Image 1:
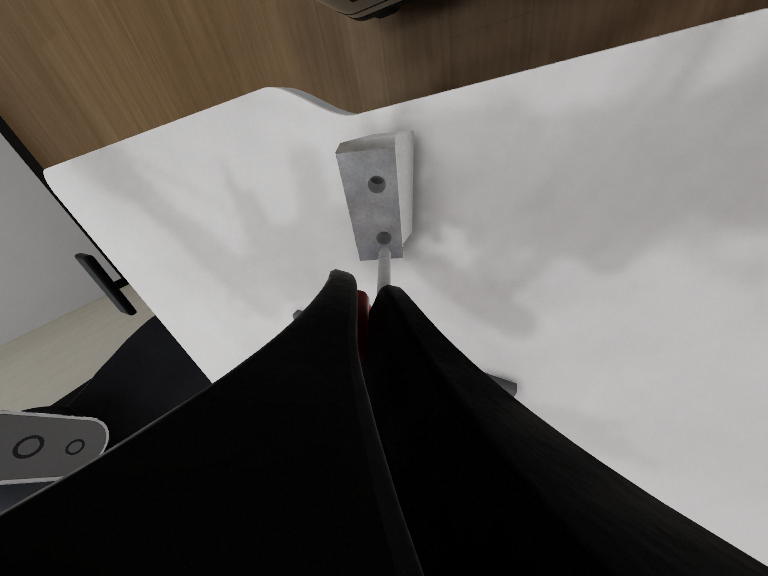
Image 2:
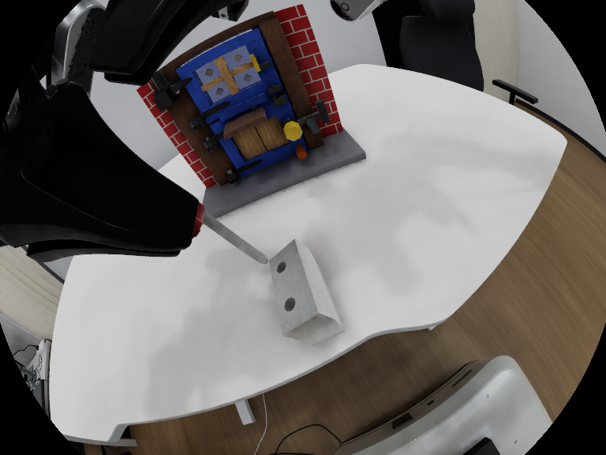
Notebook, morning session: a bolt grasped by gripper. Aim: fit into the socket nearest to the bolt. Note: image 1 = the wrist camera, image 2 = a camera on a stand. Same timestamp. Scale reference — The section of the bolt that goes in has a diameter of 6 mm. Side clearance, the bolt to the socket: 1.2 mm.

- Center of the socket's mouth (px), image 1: (383, 238)
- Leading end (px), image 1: (384, 248)
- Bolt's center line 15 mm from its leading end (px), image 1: (384, 269)
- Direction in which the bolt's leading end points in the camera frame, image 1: [0.02, -0.77, 0.64]
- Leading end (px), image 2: (267, 262)
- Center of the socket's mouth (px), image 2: (281, 267)
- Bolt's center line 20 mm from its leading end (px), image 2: (241, 244)
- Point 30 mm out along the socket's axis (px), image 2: (245, 245)
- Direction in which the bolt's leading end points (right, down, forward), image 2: [0.66, 0.57, 0.49]
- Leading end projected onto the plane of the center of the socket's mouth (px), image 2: (280, 270)
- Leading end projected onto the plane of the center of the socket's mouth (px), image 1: (385, 235)

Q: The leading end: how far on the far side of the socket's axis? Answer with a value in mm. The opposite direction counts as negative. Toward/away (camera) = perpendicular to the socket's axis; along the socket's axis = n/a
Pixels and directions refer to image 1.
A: -2

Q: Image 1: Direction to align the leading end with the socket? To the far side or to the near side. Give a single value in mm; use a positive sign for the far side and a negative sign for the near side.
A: 2

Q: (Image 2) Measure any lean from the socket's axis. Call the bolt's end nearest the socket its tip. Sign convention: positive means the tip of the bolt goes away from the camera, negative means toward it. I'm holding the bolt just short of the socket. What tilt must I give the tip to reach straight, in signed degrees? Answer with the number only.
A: 4
